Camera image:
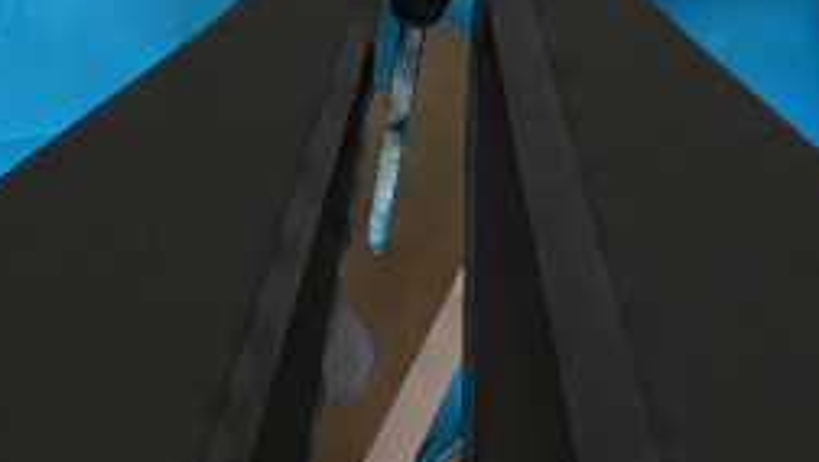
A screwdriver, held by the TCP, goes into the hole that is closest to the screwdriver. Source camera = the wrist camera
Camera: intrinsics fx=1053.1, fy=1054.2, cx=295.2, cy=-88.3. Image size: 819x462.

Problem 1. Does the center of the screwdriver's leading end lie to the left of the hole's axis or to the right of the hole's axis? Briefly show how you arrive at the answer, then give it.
Leading end at x=374, y=251, hole at x=320, y=349
Gap along the axis ≈ 15.5 mm
Pushed straight in, it lands at x=358, y=335
Its miss has a component of 34.2 px to the right
Scale that way ≈ 8.59 px/mm
Offset = 34.2 / 8.59 = 4.0 mm
Answer: Right
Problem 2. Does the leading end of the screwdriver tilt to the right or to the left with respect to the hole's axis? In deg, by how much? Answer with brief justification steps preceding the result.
Leading end at x=374, y=251
30 mm back along its center line: x=410, y=43
If it were straight, that would be at x=414, y=47
The difference has a component of 4.5 px to the left
At about 10.74 px/mm, that's 4.5 / 10.74 = 0.4 mm
Its rear end leans asin(0.4 / 30) = 1° that way, so its leading end points to the right
Answer: 1° right
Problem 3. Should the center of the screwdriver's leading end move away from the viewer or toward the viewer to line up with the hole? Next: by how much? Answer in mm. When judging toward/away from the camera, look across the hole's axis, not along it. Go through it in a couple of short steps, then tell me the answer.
Leading end at x=374, y=251, hole at x=320, y=349
Gap along the axis ≈ 15.5 mm
Pushed straight in, it lands at x=358, y=335
Its miss has a component of 22.1 px away from the viewer
Scale that way ≈ 7.62 px/mm
Offset = 22.1 / 7.62 = 2.9 mm
Answer: 2.9 mm toward
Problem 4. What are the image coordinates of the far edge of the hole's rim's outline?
x=329, y=304
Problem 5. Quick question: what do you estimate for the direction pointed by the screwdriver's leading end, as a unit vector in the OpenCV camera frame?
[-0.07, 0.83, 0.55]
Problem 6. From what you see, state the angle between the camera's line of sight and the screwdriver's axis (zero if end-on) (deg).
39
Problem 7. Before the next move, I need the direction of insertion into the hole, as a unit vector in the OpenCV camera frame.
[-0.08, 0.82, 0.57]
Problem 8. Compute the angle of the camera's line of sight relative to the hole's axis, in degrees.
33
